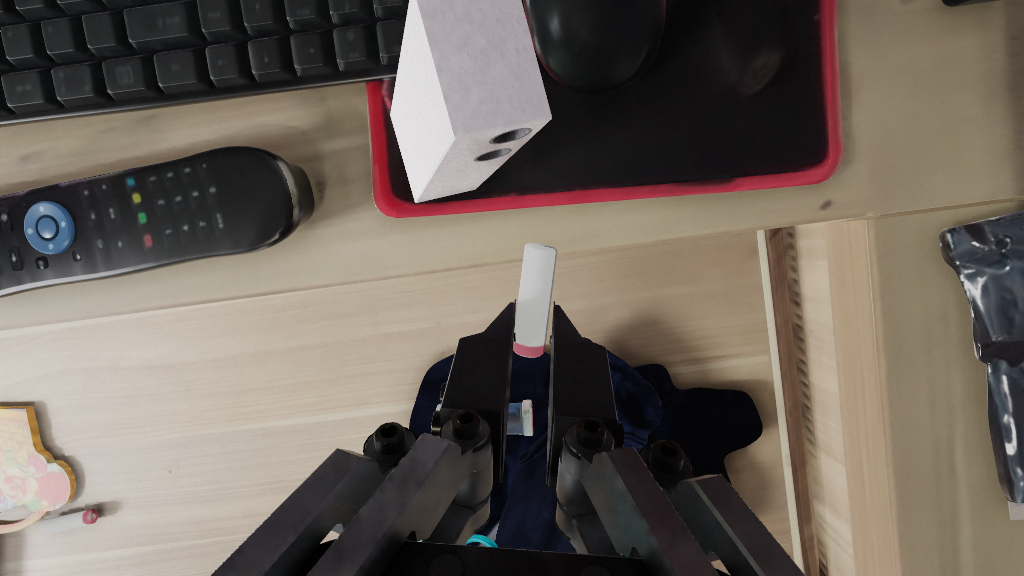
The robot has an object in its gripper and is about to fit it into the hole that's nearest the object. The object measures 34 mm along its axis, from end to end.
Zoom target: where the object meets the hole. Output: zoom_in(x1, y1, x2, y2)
zoom_in(330, 0, 710, 380)
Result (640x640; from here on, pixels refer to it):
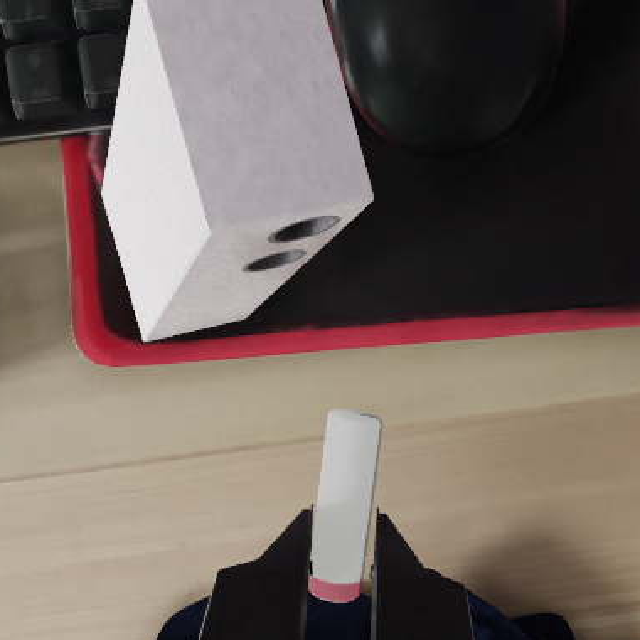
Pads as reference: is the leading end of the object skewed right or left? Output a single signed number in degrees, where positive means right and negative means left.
4
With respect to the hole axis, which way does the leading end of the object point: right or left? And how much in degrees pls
22° right
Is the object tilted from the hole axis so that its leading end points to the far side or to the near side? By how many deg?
0°
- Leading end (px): (356, 410)
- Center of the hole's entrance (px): (304, 229)
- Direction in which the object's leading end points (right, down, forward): [0.12, -0.99, -0.10]
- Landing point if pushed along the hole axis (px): (307, 229)
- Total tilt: 22°
